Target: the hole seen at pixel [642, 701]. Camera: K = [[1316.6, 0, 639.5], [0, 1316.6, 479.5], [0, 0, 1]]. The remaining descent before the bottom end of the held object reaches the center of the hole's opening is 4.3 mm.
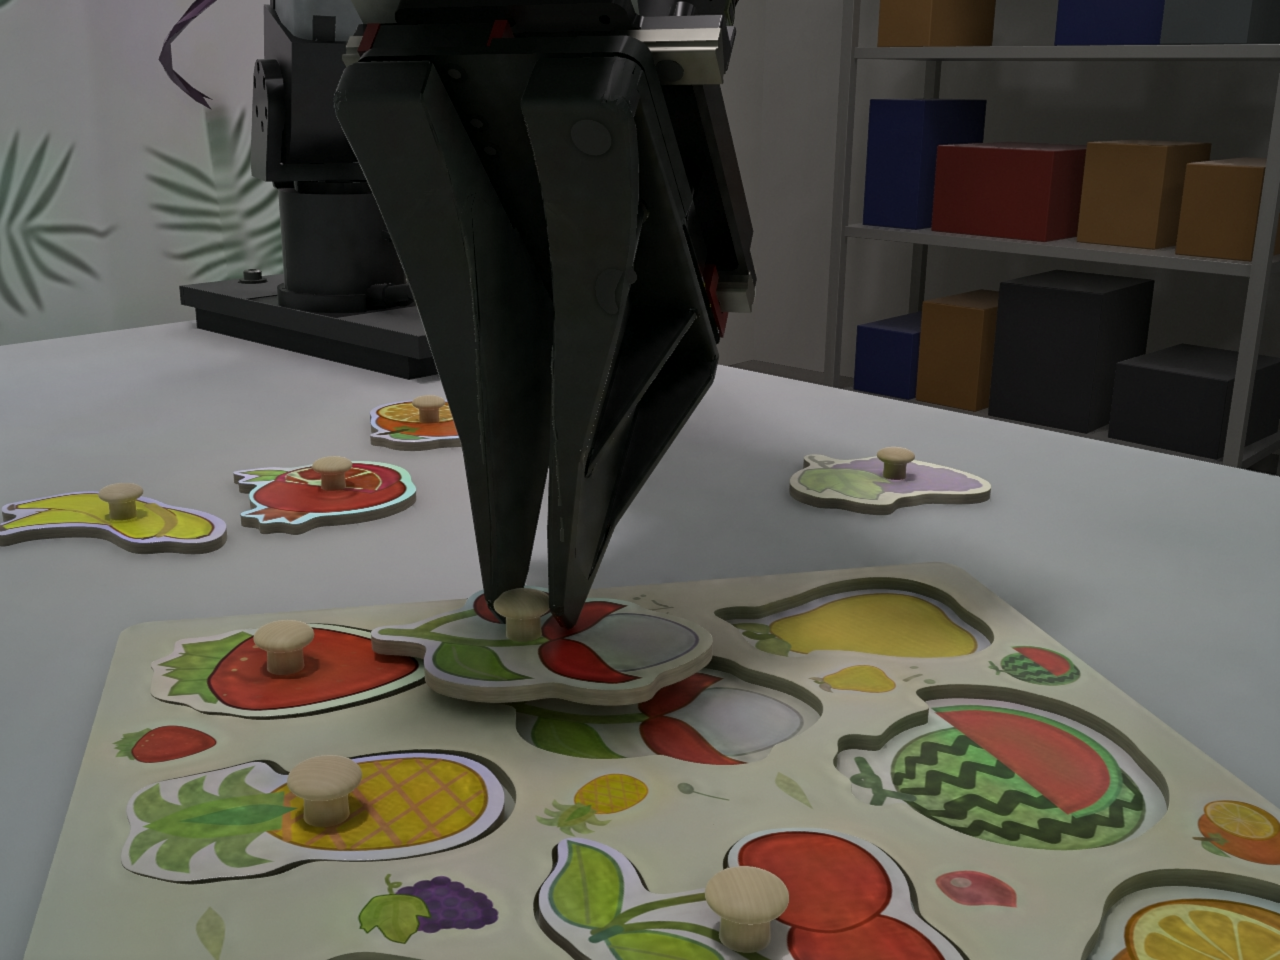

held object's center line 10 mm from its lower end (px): (541, 611)
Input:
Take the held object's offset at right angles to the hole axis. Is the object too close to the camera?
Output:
No.
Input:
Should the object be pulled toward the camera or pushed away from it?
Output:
pulled
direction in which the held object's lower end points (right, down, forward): [0.00, 0.95, 0.30]
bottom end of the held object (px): (542, 652)
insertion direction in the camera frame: [-0.01, 0.96, 0.29]
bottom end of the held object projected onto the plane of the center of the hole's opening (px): (542, 669)
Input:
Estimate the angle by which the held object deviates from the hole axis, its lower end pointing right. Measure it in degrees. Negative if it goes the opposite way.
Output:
+0.8
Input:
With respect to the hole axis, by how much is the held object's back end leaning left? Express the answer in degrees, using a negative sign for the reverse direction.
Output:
+0.8
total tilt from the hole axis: 0.9°
